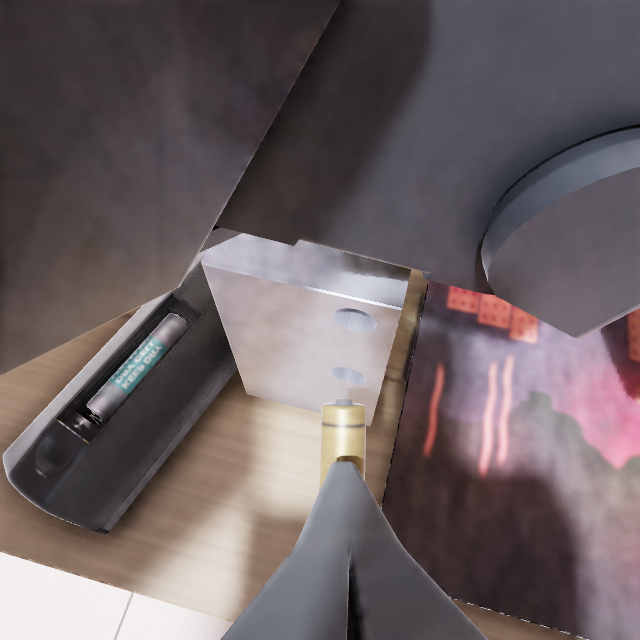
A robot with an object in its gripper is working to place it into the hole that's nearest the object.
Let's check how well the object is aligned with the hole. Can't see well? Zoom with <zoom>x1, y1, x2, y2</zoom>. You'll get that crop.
<zoom>270, 260, 510, 500</zoom>
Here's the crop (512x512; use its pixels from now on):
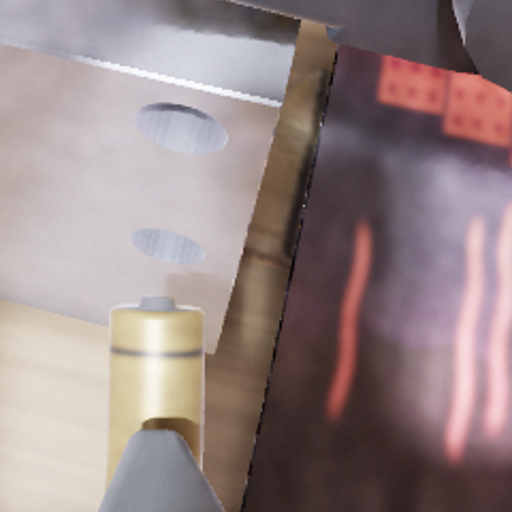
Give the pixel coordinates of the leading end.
[157, 297]
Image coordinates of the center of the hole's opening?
[180, 129]
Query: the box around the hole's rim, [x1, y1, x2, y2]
[134, 102, 227, 154]
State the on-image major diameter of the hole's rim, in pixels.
96 px
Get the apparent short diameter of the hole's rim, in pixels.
46 px
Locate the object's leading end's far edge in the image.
[153, 293]
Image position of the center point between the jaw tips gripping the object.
[155, 478]
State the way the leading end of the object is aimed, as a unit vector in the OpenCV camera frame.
[0.03, -1.00, 0.07]
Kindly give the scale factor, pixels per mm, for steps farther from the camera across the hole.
4.2
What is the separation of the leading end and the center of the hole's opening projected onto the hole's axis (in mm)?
20.0 mm
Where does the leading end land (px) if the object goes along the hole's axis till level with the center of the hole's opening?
[199, 138]
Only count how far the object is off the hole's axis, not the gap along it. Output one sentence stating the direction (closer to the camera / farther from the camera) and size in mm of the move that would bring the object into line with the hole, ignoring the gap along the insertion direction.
Move it 1.0 mm closer to the camera.
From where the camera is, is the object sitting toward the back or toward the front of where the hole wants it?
back
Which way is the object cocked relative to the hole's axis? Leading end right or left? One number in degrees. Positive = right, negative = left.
-14
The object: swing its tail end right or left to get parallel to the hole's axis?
Left
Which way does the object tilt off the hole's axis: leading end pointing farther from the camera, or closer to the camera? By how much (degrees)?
Closer, 25 deg
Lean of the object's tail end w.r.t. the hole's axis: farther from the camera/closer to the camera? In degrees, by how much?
Farther, 25 deg
